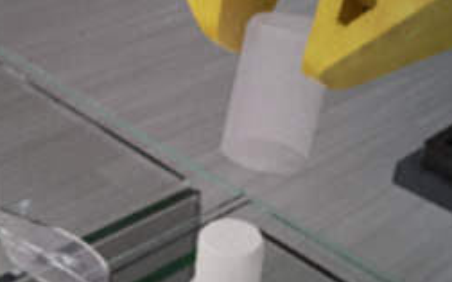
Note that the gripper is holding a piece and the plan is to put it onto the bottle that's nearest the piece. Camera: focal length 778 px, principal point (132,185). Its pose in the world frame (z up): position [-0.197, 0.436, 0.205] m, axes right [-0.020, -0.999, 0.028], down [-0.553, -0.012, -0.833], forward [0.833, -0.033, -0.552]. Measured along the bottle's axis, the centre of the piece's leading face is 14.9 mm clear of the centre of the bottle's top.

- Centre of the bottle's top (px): (232,235)
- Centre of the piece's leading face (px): (263,154)
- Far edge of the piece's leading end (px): (264,138)
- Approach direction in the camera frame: [-0.03, 0.83, 0.55]
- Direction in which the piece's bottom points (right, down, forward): [-0.14, 0.89, 0.43]
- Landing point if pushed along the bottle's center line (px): (254,218)

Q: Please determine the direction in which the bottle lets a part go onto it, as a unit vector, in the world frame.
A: [0.00, 0.00, -1.00]

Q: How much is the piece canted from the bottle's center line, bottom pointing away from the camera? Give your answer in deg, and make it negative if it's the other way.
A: -9

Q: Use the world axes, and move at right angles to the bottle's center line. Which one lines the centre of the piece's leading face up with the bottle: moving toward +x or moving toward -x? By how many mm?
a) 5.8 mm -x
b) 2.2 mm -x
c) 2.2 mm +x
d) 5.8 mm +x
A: a

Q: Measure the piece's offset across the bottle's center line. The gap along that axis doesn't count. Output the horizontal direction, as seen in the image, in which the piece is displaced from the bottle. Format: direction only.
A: right

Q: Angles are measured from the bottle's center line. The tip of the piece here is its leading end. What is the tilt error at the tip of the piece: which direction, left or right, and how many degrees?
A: Left, 5°

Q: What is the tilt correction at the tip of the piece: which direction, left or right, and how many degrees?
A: Right, 5°

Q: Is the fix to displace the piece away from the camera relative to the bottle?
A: No

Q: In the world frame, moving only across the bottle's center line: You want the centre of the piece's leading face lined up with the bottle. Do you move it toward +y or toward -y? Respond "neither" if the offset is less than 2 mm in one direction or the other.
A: +y
